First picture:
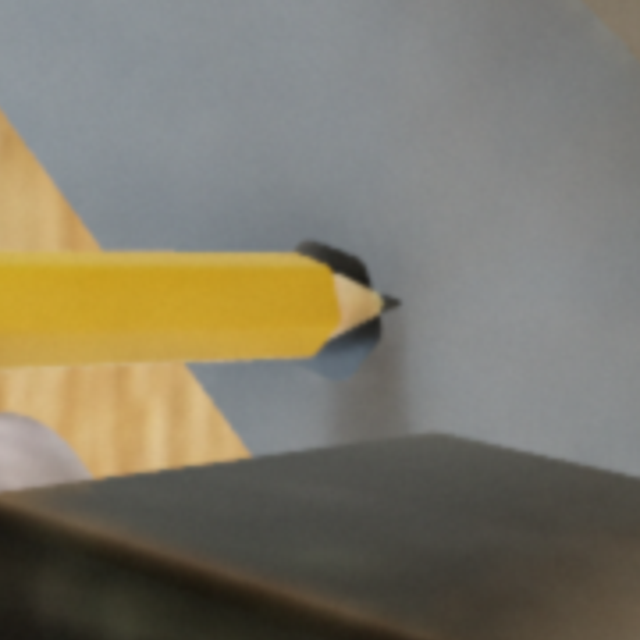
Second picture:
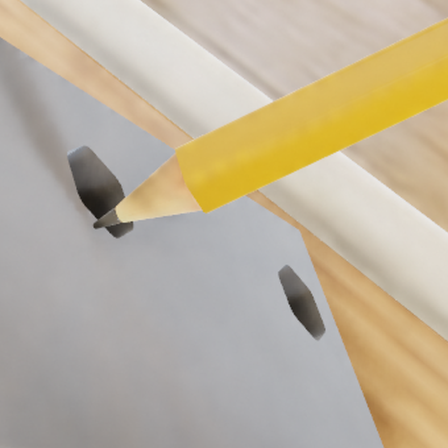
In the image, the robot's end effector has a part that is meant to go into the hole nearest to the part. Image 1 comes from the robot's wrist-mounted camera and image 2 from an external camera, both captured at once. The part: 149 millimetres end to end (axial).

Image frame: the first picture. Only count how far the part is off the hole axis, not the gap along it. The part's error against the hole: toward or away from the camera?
Toward
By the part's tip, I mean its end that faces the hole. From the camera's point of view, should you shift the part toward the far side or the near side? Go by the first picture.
The far side
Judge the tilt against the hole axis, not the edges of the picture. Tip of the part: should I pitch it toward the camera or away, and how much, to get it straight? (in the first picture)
Away, 2°
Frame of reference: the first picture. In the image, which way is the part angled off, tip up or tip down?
Tip down
